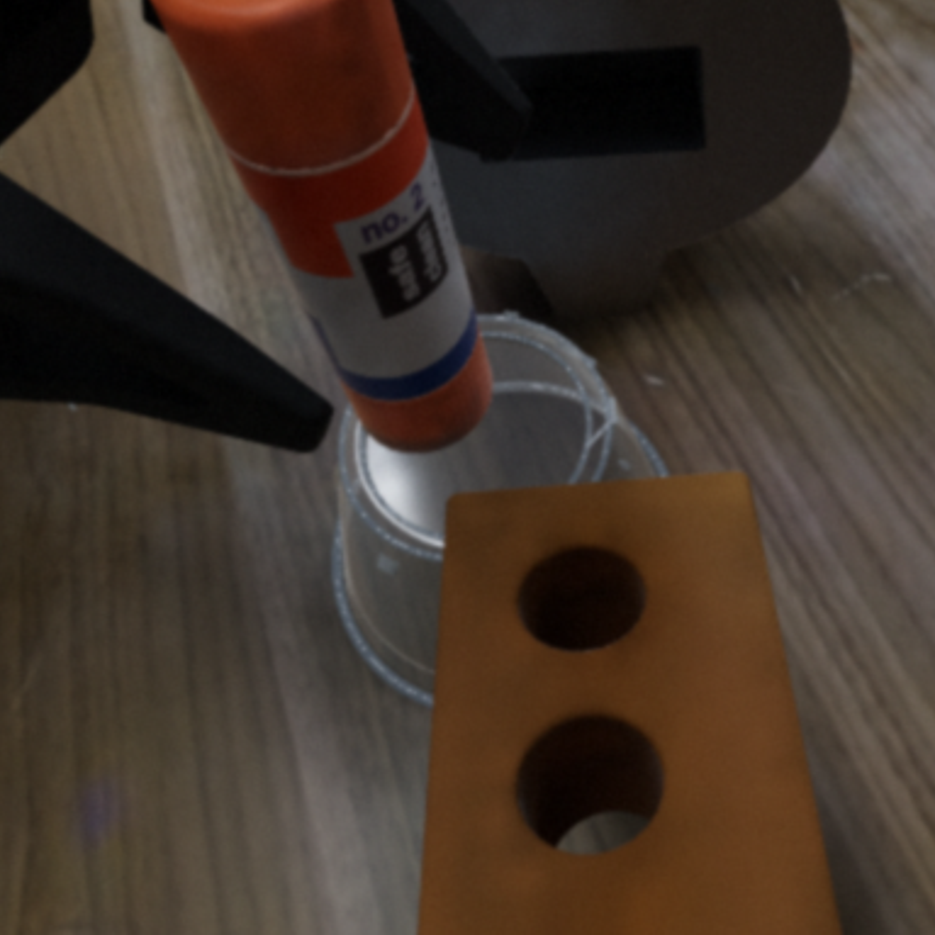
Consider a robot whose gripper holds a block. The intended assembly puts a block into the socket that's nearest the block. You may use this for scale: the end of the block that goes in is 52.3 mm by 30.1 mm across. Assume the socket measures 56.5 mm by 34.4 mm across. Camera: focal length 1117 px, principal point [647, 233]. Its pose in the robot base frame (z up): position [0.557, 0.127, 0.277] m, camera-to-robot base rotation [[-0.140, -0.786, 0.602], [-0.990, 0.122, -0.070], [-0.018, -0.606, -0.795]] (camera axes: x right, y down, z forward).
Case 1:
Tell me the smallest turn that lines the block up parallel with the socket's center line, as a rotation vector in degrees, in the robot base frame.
[-1, -15, -1]

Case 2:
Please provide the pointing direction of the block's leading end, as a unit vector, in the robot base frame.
[0.97, -0.05, -0.25]

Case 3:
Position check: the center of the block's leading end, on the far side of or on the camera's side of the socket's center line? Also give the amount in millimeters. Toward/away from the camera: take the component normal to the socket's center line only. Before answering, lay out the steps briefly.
Leading end at [608, 534], socket at [586, 107]
Gap along the axis ≈ 103.1 mm
Pushed straight in, it lands at [583, 106]
Its miss has a component of 1.5 px towards the camera
Scale that way ≈ 3.04 px/mm
Offset = 1.5 / 3.04 = 0.5 mm
Answer: 0.5 mm to the camera's side

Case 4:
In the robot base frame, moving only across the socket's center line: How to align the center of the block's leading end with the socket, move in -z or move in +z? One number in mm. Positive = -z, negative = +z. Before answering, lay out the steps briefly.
Move right ≈ 0.5 mm, along [-0.06, -1.00, -0.02]
Move away from the camera ≈ 0.5 mm, along [0.00, 0.02, -1.00]
z: 0.5 × -0.02 + 0.5 × -1.0 = -0.5 mm
Answer: +0.5

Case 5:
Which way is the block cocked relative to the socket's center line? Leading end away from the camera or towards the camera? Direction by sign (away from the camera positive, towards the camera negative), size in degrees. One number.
+15

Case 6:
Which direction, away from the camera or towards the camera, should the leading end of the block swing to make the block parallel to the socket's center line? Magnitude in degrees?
15° towards

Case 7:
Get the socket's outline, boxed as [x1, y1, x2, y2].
[452, 45, 710, 163]

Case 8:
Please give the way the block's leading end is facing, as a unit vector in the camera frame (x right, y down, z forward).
[-0.08, -0.61, 0.79]

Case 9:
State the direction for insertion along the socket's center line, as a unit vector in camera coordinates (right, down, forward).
[-0.08, -0.79, 0.61]

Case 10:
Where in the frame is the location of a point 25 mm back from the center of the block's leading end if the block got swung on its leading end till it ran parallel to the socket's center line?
[616, 683]

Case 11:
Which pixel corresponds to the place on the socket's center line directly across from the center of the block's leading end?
[611, 535]
